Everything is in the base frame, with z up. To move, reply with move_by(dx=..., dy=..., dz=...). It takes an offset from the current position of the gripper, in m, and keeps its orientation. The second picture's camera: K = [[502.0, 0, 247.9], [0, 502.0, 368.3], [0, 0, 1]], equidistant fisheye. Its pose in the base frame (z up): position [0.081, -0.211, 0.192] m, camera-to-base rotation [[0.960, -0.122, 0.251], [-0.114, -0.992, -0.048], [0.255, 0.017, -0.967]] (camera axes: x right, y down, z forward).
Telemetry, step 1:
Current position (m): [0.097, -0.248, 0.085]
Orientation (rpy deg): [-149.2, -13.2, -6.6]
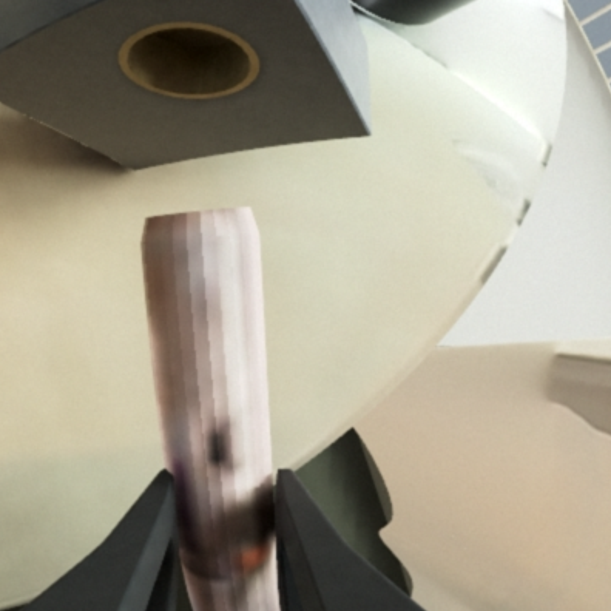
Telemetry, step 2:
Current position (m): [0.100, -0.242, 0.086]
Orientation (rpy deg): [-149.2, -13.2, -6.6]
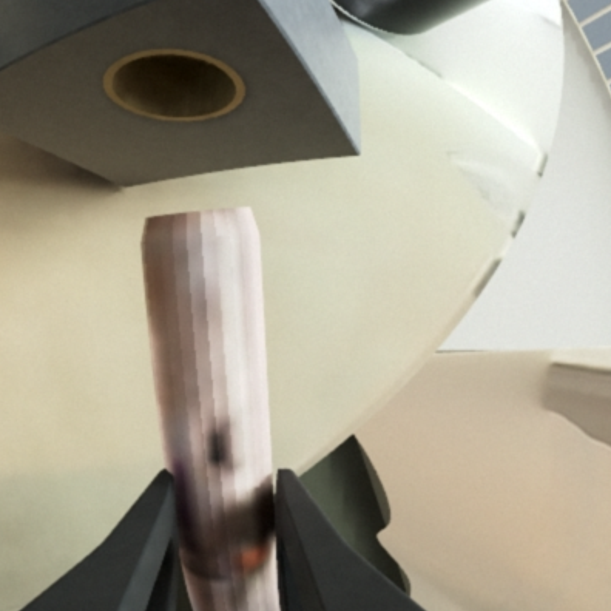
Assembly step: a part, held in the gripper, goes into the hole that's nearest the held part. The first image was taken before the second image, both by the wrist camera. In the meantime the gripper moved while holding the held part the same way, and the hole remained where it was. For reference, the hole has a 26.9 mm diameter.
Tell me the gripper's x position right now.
0.100
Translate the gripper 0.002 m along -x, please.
move_by(dx=-0.002, dy=0.000, dz=0.000)
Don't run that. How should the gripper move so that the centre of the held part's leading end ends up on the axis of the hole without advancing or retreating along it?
move_by(dx=-0.007, dy=0.001, dz=-0.003)
